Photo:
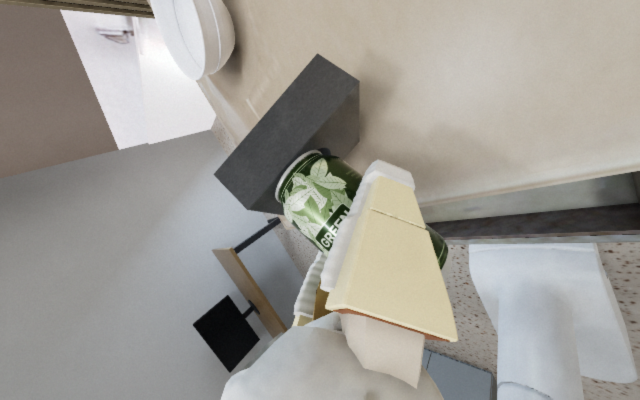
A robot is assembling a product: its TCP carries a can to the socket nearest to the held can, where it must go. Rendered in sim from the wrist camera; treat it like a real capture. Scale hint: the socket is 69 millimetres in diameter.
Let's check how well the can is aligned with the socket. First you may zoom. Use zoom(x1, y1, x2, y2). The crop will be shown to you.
zoom(200, 50, 390, 240)
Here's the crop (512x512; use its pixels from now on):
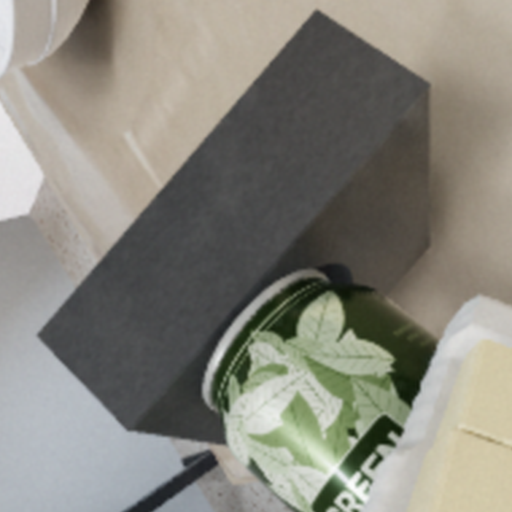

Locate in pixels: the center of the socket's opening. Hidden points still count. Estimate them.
(286,345)

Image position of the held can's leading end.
(267,341)

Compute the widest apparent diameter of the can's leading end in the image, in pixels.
174 px

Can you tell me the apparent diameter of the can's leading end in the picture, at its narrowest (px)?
68 px

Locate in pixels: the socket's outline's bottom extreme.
(223,417)

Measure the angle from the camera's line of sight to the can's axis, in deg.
68 deg

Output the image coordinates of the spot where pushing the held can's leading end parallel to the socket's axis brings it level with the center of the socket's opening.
(261,335)

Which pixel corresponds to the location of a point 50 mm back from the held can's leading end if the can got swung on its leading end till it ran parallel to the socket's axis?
(385,447)

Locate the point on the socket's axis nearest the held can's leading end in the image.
(292,349)

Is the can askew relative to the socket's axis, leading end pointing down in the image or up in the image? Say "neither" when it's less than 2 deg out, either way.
neither

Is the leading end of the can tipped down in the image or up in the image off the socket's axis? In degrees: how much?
Down, 1 deg

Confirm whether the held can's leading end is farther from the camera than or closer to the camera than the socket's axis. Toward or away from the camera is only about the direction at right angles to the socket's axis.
Closer

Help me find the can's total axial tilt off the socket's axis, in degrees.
1 deg
